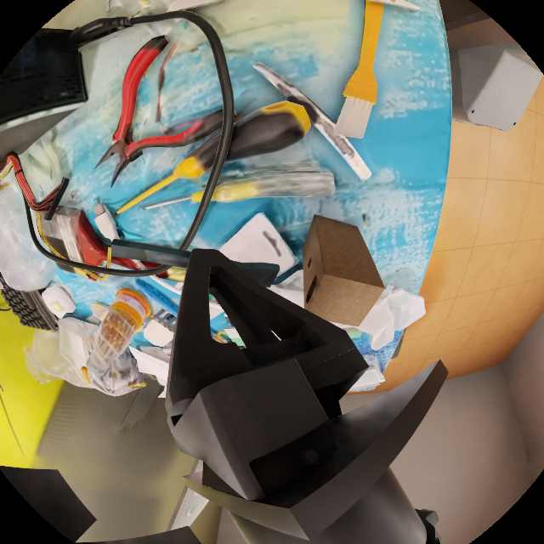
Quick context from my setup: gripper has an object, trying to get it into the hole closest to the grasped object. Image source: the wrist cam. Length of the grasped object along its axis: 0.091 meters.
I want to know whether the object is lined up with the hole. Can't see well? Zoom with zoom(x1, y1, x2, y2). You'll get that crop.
zoom(240, 230, 360, 350)
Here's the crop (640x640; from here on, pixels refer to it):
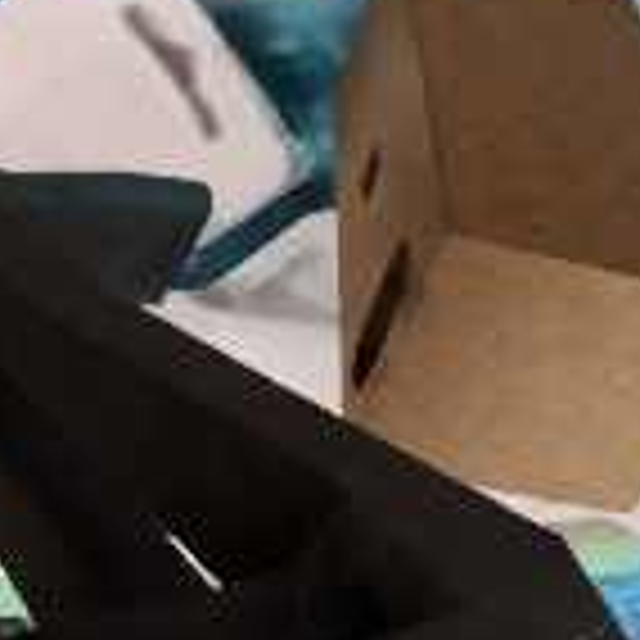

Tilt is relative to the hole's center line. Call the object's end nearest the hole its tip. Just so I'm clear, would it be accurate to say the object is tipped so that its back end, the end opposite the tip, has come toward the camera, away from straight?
Yes

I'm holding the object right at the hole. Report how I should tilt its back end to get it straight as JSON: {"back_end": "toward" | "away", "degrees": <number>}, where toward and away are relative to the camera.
{"back_end": "away", "degrees": 24.3}

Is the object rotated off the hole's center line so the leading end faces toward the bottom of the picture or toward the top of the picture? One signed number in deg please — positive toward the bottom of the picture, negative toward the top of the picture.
-3.4

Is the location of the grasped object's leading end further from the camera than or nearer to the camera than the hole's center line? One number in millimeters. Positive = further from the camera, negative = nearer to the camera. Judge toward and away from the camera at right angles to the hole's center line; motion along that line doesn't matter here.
-2.4

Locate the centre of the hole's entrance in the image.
(379, 318)

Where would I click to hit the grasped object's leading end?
(181, 245)

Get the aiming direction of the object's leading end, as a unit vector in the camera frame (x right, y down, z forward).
[0.87, 0.15, 0.47]

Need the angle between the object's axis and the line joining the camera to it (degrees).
61.5

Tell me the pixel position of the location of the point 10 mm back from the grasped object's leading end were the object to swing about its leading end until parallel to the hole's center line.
(93, 225)

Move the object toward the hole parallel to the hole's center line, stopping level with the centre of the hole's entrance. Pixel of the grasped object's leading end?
(390, 292)

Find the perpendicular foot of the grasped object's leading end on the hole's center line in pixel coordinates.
(173, 272)
